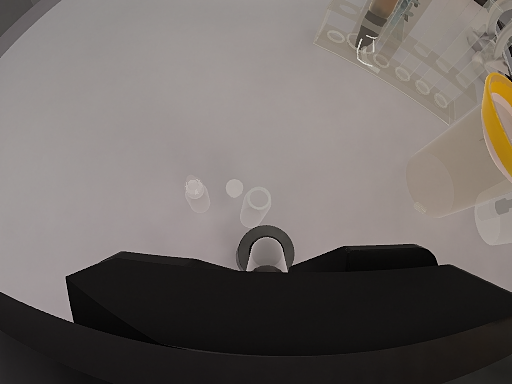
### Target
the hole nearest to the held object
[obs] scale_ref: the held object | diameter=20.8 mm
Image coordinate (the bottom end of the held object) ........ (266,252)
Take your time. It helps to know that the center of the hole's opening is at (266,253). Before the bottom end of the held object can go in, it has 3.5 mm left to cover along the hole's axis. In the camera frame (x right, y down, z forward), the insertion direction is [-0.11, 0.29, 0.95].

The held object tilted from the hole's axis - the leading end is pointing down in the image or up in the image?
up

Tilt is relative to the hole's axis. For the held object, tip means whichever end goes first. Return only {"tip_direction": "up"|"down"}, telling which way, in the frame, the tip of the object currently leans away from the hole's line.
{"tip_direction": "up"}

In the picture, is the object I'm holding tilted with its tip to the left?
No

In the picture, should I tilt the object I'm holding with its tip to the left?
Yes

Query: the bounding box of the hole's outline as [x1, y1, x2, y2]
[248, 235, 284, 271]

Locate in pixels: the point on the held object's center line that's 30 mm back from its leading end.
(266,266)

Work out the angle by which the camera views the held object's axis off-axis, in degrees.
15 degrees

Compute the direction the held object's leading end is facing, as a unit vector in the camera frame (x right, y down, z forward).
[0.04, -0.03, 1.00]

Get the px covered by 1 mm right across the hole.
1.5

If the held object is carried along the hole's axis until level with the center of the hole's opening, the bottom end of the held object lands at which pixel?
(266,252)

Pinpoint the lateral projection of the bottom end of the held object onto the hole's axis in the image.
(267,252)

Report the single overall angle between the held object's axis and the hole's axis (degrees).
21 degrees
